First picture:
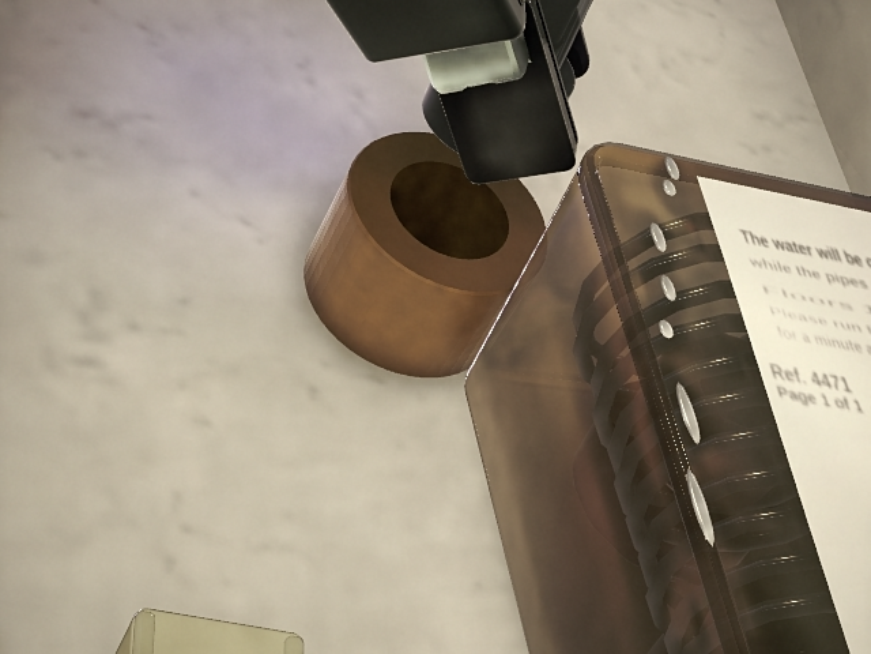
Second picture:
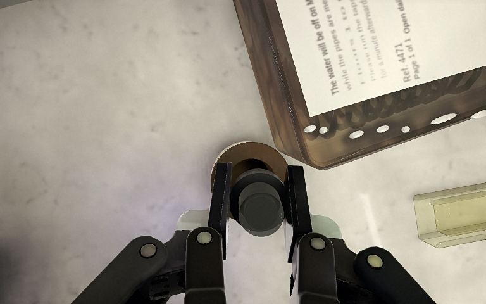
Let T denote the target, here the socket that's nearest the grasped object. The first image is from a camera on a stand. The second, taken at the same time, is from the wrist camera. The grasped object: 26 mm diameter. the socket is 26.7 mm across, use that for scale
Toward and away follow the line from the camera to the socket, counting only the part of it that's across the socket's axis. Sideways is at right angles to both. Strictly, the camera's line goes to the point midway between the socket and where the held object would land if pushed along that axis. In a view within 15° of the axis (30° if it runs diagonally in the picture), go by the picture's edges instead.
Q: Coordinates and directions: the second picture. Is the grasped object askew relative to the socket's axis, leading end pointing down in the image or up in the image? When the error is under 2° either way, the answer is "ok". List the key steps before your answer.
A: Leading end at (258, 195)
30 mm back along its center line: (260, 209)
If it were straight, that would be at (267, 207)
The difference has a component of 1.9 px down in the image
At about 2.54 px/mm, that's 1.9 / 2.54 = 0.7 mm
Its rear end leans asin(0.7 / 30) = 1° that way, so its leading end points up in the image
=> ok

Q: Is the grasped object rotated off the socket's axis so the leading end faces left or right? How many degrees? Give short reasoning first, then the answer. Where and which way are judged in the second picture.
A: Leading end at (258, 195)
30 mm back along its center line: (260, 209)
If it were straight, that would be at (267, 207)
The difference has a component of 6.9 px left
At about 2.53 px/mm, that's 6.9 / 2.53 = 2.7 mm
Its rear end leans asin(2.7 / 30) = 5° that way, so its leading end points right
=> Right, 5°

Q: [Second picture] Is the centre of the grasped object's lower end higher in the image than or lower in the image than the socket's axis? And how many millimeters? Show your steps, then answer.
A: Leading end at (258, 195), socket at (251, 182)
Gap along the axis ≈ 24.1 mm
Pushed straight in, it lands at (252, 188)
Its miss has a component of 5.4 px down in the image
Scale that way ≈ 1.85 px/mm
Offset = 5.4 / 1.85 = 2.9 mm
=> Lower, 2.9 mm

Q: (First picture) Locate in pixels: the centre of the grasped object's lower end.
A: (481, 125)

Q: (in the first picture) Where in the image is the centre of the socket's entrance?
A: (450, 209)

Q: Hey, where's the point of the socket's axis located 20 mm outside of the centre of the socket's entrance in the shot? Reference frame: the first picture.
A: (487, 142)

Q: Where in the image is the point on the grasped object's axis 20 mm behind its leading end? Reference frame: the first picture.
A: (520, 45)

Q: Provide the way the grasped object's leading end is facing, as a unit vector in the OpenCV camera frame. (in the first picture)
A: [-0.35, 0.69, 0.63]

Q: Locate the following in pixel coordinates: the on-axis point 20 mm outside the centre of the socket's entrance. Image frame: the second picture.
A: (255, 187)

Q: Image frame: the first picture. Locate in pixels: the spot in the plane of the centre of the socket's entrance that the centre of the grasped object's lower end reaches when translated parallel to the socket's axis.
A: (436, 206)
